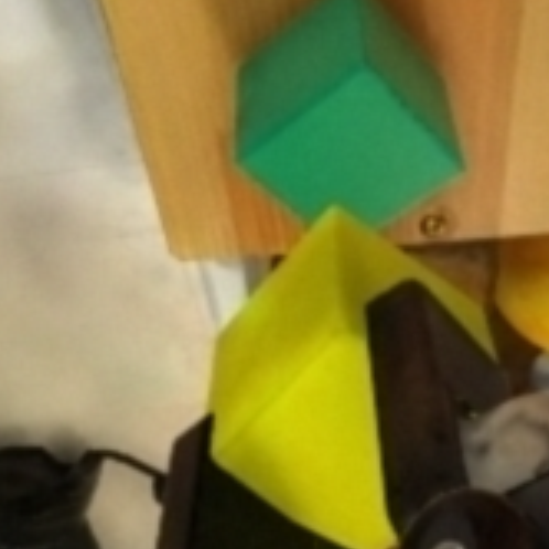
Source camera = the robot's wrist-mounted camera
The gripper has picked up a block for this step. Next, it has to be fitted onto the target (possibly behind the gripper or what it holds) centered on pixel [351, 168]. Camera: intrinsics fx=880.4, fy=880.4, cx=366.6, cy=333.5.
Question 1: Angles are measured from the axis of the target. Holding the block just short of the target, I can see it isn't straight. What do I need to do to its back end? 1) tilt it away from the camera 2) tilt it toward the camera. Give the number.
1

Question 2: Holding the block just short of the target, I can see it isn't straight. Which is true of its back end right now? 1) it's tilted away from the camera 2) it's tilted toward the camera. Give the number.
2

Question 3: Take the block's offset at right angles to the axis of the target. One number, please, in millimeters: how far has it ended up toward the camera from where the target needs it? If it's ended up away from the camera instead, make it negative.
-3.8 mm

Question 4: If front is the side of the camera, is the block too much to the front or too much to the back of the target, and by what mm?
Too much to the back, 3.8 mm.

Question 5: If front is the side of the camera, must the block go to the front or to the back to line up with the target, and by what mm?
To the front, 3.8 mm.

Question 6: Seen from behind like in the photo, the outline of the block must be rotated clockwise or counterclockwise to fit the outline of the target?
clockwise

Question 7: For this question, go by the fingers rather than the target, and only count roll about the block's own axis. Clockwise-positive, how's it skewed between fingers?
-12°

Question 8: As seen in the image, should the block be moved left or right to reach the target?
Right

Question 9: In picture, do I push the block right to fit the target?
Yes
